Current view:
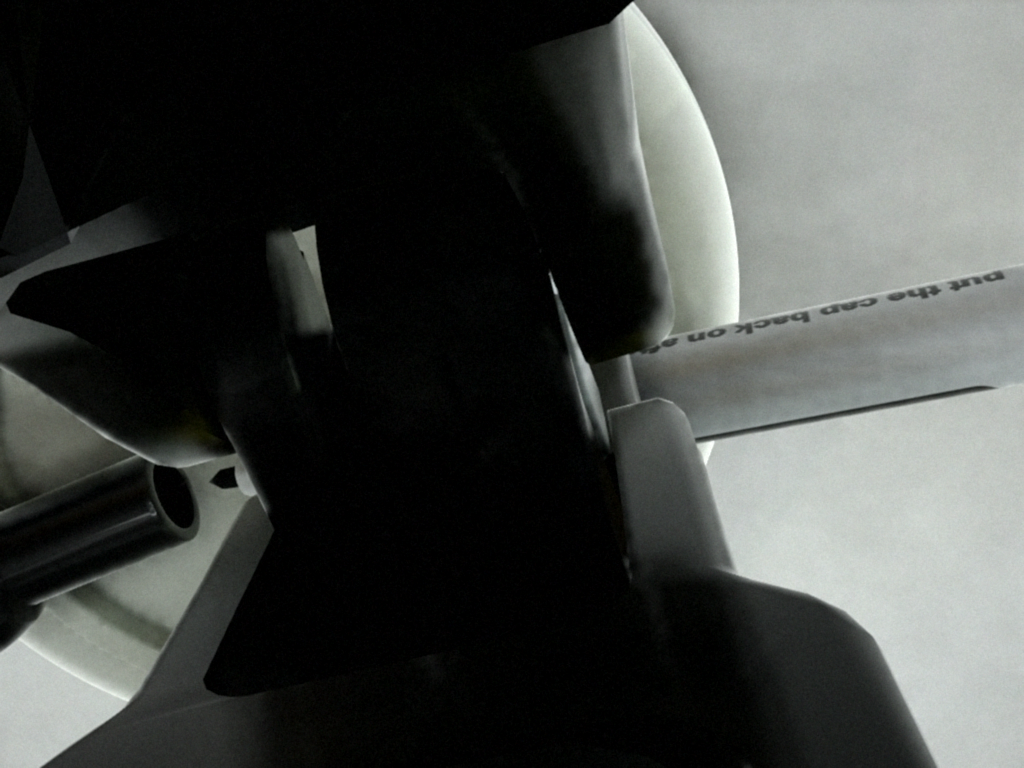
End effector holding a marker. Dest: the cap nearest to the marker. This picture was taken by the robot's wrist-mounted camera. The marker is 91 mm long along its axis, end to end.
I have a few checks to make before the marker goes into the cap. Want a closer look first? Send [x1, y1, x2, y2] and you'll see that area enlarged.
[100, 400, 280, 580]
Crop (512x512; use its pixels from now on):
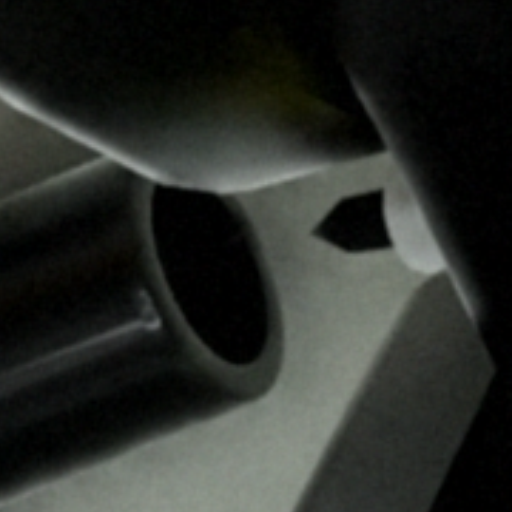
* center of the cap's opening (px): [210, 267]
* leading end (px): [308, 233]
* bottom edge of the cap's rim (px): [251, 364]
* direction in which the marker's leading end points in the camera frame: [-0.95, 0.19, 0.24]
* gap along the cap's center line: 4.6 mm
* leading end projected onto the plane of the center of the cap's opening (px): [191, 281]
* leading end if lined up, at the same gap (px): [326, 219]
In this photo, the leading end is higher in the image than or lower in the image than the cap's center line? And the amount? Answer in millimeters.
0.2 mm lower
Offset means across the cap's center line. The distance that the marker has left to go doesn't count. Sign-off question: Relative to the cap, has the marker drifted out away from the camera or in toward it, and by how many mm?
In toward the camera, 1.9 mm
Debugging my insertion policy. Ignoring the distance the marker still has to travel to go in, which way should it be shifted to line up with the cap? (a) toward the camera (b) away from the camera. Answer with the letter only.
b
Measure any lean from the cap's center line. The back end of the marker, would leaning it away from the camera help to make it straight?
Yes
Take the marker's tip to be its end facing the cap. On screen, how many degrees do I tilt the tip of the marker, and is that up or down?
10.3°, down
